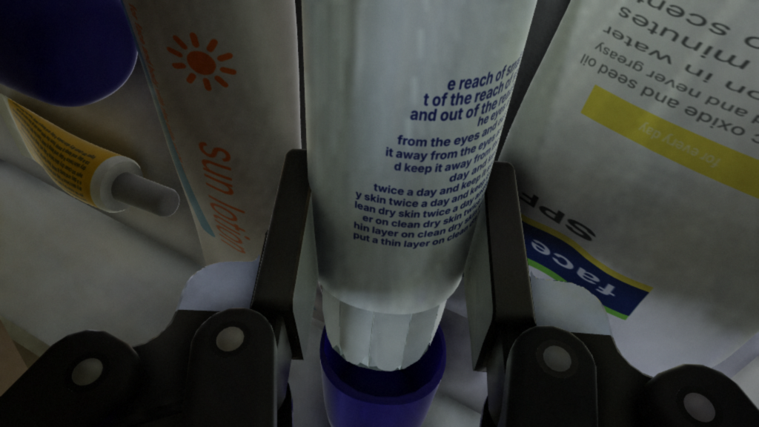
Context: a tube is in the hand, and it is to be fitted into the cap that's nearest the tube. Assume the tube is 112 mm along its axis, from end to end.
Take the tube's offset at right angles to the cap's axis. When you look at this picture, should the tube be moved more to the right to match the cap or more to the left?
right
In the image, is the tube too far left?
Yes
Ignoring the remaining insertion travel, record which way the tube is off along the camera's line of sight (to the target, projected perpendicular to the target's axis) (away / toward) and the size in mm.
Away, 1.8 mm
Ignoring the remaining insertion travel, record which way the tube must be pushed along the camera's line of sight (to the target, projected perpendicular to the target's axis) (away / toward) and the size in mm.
Toward, 1.8 mm
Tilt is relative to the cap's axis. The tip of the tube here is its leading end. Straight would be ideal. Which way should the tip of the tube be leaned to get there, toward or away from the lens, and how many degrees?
Toward the lens, 6°
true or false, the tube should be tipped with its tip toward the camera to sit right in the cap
true
